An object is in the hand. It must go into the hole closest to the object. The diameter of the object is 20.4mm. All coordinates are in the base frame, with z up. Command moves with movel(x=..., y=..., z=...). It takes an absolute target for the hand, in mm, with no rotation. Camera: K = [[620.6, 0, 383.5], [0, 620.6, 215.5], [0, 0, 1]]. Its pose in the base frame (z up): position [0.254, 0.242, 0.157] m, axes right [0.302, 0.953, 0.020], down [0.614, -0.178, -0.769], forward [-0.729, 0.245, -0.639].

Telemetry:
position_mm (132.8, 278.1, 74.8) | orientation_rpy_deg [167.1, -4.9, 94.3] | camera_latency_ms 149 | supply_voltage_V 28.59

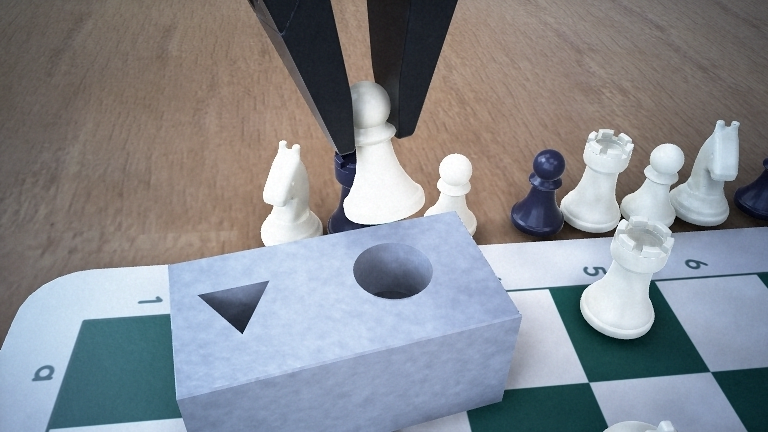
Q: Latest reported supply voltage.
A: 28.59 V
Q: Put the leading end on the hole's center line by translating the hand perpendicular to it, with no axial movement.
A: movel(x=136.2, y=279.6, z=74.8)
